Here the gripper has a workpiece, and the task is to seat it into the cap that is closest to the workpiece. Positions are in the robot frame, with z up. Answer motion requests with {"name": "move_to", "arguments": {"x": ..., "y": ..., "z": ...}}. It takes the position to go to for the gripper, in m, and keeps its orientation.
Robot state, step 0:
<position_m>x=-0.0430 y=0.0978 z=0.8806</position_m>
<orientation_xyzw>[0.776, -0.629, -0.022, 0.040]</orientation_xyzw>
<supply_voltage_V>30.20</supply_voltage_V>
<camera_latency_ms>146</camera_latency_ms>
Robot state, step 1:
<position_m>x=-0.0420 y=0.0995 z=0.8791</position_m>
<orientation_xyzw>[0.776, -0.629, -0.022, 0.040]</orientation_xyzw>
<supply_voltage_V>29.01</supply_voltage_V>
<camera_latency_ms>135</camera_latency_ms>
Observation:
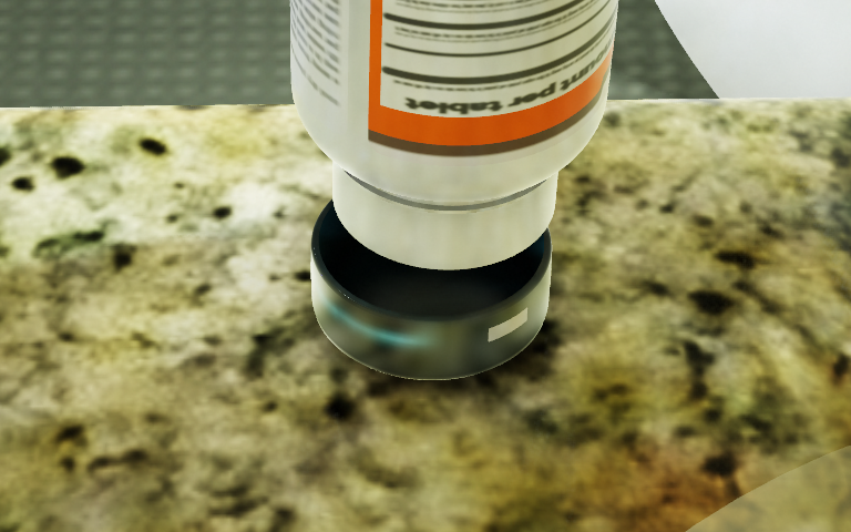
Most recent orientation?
[0.776, -0.629, -0.022, 0.040]
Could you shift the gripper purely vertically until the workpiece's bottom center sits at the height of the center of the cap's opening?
{"name": "move_to", "arguments": {"x": -0.0420, "y": 0.0995, "z": 0.8738}}
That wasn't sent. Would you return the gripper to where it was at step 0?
{"name": "move_to", "arguments": {"x": -0.0430, "y": 0.0978, "z": 0.8806}}
